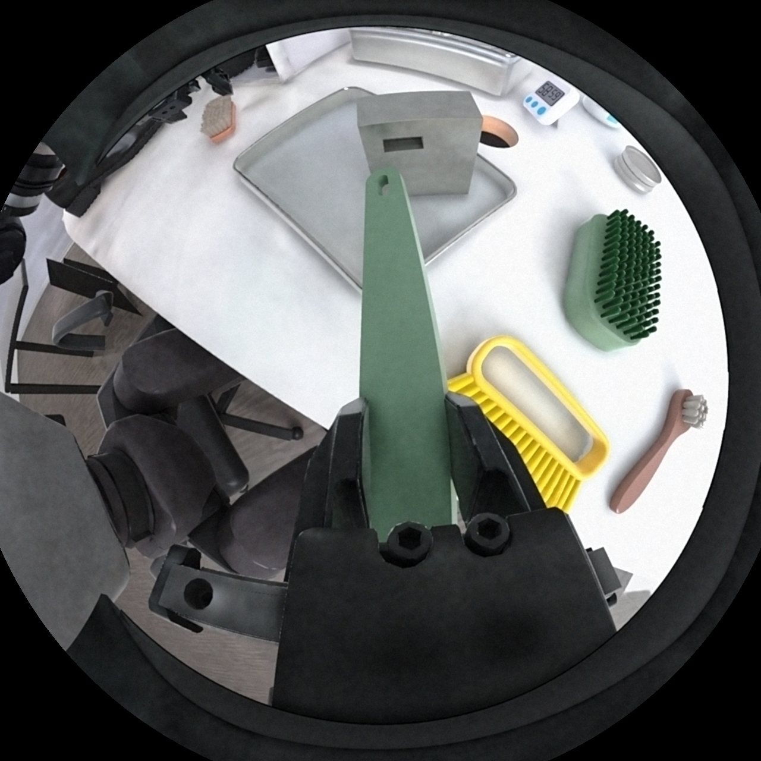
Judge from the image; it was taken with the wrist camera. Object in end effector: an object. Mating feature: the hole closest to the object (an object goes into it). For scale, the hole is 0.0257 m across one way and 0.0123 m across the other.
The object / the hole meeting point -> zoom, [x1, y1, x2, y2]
[270, 100, 490, 320]
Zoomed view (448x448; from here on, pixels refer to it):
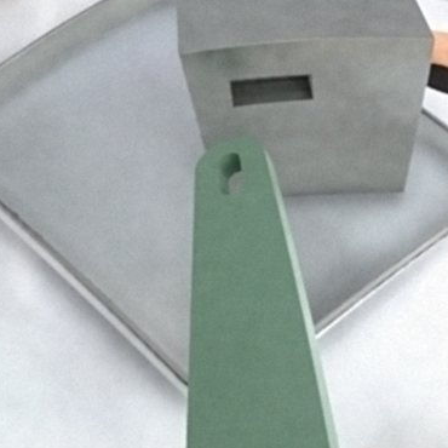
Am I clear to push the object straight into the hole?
Not yet. Tilt the object's tail end 13 degrees away from the camera, pivoting on its leading end. Roll it 15 degrees clockwise, as seen from its tail end. Shift the object 14 mm right and 4 mm towards the camera. Then push it straight in.
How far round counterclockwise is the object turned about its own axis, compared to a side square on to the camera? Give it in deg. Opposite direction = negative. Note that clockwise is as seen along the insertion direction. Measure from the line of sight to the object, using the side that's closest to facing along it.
19
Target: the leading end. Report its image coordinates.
x=231, y=148
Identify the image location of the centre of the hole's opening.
x=271, y=90
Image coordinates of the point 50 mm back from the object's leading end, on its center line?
x=242, y=257
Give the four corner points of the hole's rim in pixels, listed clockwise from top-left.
x=227, y=80, x=312, y=73, x=313, y=100, x=232, y=107
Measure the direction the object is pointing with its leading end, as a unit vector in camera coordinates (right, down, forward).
[-0.05, -0.96, 0.26]
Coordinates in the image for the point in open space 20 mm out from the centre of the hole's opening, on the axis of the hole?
x=278, y=131
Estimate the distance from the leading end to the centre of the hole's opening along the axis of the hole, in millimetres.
22 mm
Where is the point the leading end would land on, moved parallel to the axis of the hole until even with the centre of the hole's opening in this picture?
x=227, y=103
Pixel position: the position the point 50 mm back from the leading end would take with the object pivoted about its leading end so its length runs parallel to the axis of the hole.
x=244, y=283
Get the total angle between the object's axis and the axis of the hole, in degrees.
13 degrees
